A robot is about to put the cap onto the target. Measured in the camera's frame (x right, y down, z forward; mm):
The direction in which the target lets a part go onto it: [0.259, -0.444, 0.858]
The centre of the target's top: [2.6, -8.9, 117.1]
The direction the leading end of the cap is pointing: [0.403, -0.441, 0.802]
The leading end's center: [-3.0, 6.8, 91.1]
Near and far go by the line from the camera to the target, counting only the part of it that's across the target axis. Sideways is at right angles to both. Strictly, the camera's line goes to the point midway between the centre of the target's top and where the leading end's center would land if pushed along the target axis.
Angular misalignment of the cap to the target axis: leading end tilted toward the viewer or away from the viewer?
toward
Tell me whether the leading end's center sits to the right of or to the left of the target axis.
right
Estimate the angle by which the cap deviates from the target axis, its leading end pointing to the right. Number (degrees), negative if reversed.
+7.1
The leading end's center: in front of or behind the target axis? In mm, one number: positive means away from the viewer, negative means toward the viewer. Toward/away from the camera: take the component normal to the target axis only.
+1
